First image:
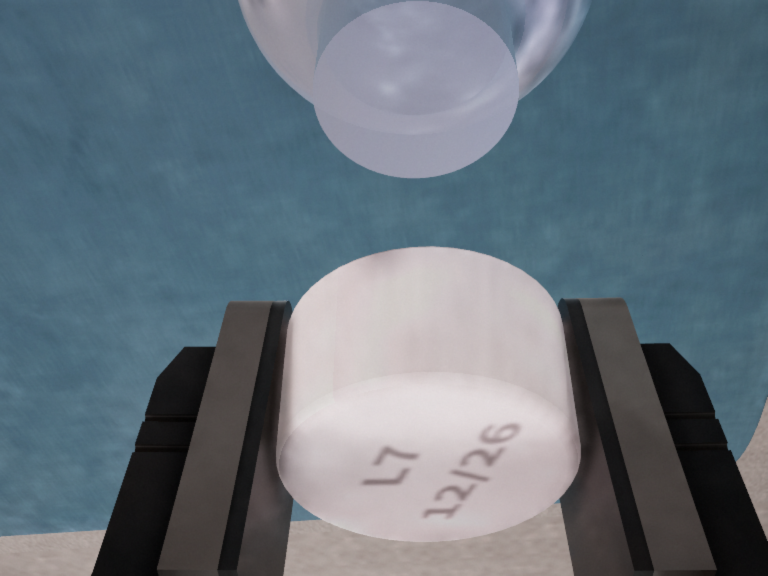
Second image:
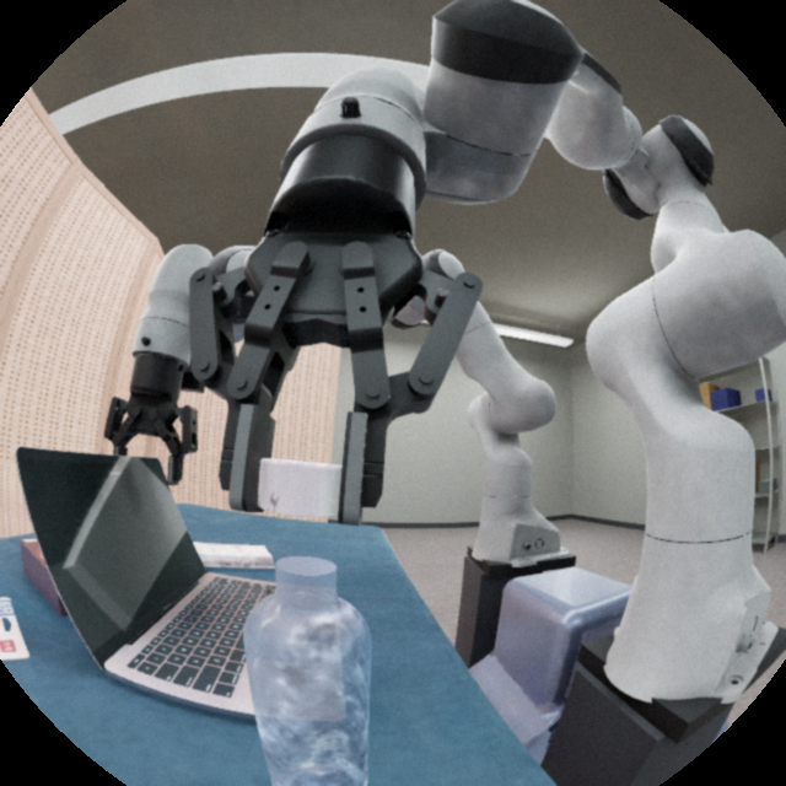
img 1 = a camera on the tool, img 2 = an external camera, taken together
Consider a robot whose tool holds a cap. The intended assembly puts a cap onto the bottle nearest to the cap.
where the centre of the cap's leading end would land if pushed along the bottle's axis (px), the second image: x=299, y=577
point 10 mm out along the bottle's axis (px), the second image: x=306, y=543
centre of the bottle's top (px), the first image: x=415, y=97
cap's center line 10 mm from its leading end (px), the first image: x=426, y=414

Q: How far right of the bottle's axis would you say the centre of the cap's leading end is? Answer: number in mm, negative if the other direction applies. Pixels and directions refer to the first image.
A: 0
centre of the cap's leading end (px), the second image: x=301, y=508
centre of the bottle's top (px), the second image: x=306, y=565
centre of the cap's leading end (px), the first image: x=424, y=343

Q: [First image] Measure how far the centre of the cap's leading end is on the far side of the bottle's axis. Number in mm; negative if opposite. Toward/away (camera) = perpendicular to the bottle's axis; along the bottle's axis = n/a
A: 16
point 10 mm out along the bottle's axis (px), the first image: x=416, y=145

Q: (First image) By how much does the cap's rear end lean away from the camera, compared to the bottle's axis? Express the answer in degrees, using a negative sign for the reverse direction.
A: 1
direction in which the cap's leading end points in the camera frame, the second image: [-0.07, 0.98, -0.20]
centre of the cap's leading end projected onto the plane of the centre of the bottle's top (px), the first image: x=420, y=193
